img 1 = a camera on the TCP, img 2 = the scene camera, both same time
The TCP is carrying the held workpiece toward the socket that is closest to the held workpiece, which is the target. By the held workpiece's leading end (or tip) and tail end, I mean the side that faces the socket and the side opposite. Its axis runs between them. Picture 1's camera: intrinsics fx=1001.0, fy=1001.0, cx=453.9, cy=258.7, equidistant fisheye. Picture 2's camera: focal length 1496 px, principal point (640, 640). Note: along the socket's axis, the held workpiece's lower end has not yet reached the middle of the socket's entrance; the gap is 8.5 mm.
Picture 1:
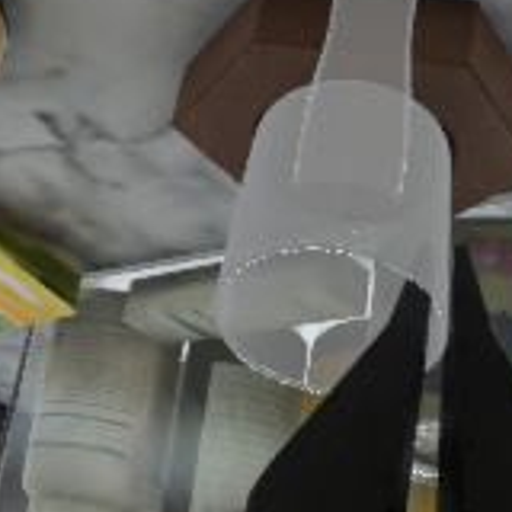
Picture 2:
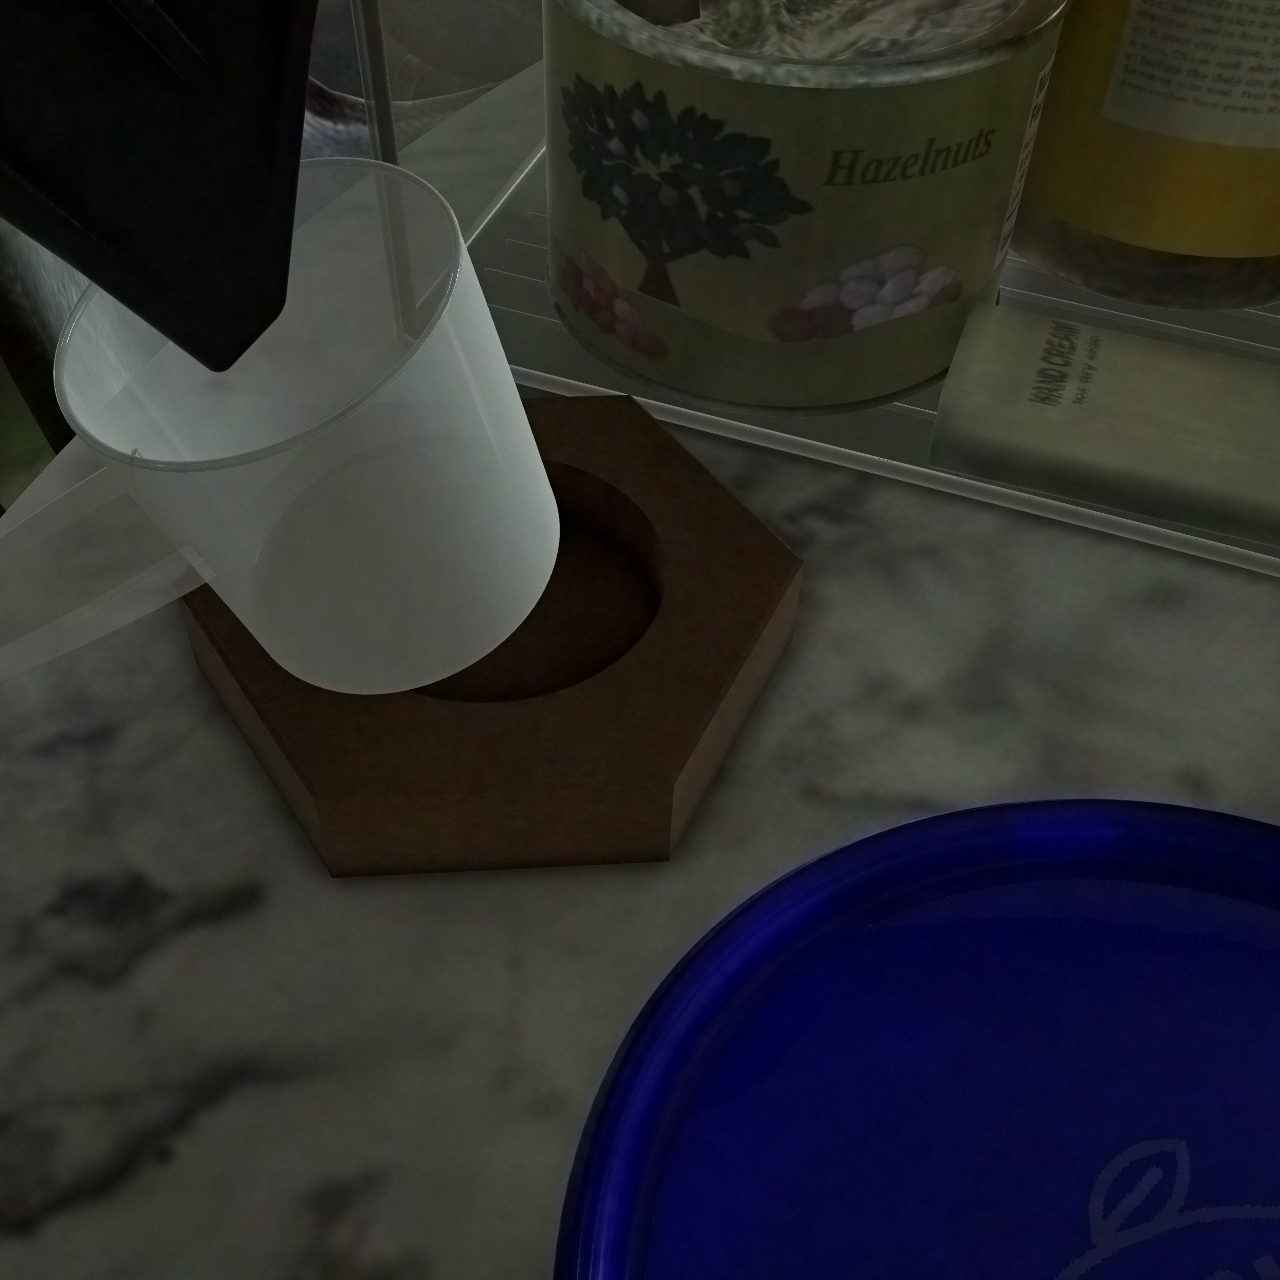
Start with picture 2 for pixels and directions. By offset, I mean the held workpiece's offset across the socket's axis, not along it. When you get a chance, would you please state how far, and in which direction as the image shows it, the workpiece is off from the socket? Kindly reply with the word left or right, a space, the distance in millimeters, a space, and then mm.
left 12 mm
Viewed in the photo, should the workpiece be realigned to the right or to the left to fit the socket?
Right
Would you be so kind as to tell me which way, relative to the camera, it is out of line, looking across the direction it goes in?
Toward the camera
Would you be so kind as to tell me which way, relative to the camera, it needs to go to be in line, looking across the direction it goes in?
Away from the camera
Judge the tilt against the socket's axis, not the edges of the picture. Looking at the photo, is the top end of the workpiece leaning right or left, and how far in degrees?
Left, 14°
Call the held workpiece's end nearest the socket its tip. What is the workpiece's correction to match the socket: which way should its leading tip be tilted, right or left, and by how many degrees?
Left, 14 degrees
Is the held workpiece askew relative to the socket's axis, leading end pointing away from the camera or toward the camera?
Away
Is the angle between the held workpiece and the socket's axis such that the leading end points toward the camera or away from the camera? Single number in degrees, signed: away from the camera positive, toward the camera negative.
+6
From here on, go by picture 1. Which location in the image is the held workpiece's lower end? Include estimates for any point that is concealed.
(352, 152)
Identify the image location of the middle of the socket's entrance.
(354, 148)
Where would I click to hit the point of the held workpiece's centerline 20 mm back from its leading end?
(342, 218)
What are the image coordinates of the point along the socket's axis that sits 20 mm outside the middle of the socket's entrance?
(343, 224)
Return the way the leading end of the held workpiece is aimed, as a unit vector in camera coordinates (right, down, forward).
[0.03, -0.76, 0.64]
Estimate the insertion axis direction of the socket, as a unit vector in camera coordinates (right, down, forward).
[0.08, -0.90, 0.42]
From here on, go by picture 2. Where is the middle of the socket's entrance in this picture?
(492, 569)
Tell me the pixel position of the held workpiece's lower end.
(405, 561)
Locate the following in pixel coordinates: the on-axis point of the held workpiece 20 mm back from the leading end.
(351, 466)
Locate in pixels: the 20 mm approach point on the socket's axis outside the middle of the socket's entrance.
(485, 462)
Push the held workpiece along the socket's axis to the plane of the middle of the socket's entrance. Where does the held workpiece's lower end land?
(411, 604)
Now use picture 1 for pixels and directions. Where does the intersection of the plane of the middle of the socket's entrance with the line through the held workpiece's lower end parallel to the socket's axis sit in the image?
(357, 119)
